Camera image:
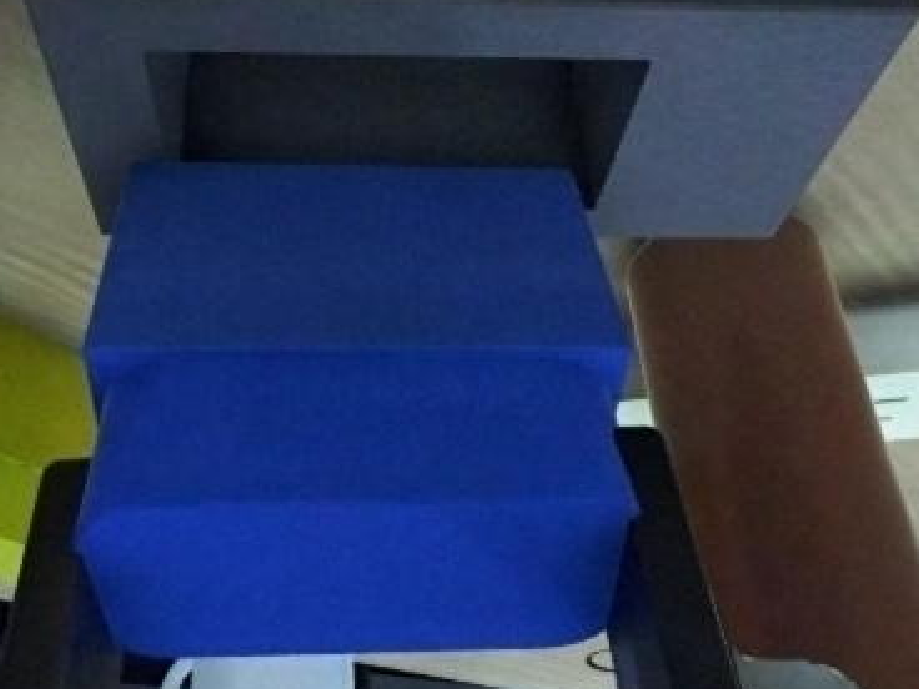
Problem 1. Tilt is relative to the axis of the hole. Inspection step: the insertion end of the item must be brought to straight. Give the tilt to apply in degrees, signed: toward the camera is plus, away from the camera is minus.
18°

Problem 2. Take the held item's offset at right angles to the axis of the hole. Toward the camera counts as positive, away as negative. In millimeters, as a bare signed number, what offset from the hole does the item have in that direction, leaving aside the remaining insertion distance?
-19

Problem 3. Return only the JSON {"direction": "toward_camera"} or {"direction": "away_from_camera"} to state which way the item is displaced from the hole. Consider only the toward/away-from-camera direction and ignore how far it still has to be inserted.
{"direction": "away_from_camera"}

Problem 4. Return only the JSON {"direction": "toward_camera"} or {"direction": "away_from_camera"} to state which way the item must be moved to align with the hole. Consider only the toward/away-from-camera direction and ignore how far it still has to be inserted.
{"direction": "toward_camera"}

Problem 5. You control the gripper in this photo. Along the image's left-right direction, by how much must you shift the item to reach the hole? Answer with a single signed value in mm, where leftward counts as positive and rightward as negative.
-7 mm

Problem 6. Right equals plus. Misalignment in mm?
-7 mm
